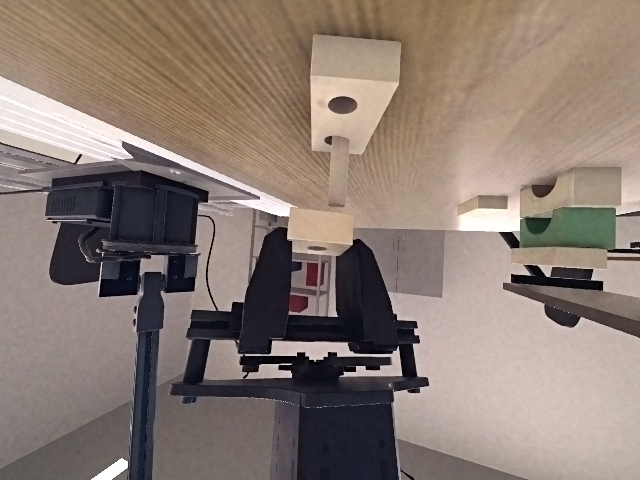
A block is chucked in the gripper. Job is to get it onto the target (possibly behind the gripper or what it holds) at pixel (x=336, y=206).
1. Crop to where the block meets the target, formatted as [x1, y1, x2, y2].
[250, 170, 370, 290]
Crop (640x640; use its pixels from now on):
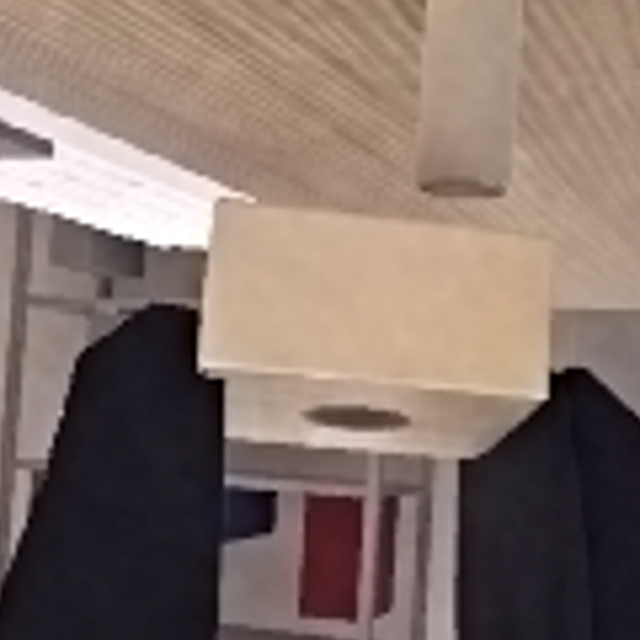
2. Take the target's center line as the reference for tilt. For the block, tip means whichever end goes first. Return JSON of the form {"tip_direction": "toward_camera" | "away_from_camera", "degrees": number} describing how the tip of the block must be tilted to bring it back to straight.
{"tip_direction": "toward_camera", "degrees": 12.1}
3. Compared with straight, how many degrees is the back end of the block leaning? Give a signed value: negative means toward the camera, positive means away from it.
-12.1°
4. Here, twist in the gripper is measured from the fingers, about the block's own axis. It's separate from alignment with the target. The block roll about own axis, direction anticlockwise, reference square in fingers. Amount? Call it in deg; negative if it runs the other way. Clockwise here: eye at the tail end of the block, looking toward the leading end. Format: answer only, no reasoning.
9.6
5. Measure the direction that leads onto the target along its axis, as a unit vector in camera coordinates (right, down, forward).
[0.06, -1.00, 0.04]
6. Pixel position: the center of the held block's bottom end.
x=365, y=267
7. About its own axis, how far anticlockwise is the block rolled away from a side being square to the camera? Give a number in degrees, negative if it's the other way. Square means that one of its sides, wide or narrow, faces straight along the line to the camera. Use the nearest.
-6.2
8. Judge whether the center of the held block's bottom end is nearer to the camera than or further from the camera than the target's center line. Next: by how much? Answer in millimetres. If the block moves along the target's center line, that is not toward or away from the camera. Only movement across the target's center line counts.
Unclear from this view: somewhere between 0.0 mm and 12.0 mm further. I'd look again from closer, or from another side.
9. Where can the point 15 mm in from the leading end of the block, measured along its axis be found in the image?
x=354, y=419
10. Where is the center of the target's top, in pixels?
x=463, y=192
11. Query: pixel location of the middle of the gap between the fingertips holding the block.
x=354, y=382
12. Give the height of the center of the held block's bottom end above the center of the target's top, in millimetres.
7.6 mm
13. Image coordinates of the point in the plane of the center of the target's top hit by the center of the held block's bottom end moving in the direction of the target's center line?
x=370, y=190
